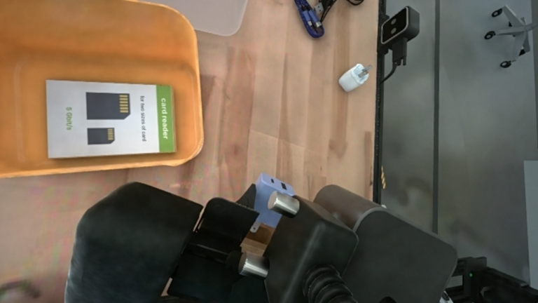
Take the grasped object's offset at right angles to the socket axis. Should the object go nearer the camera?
No
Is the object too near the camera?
Yes
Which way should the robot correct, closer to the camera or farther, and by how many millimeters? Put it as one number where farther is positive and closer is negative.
+2.8 mm
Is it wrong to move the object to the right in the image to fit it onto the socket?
No
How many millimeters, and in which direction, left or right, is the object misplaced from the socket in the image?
5.6 mm, left
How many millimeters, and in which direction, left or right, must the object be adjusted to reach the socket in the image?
5.6 mm, right
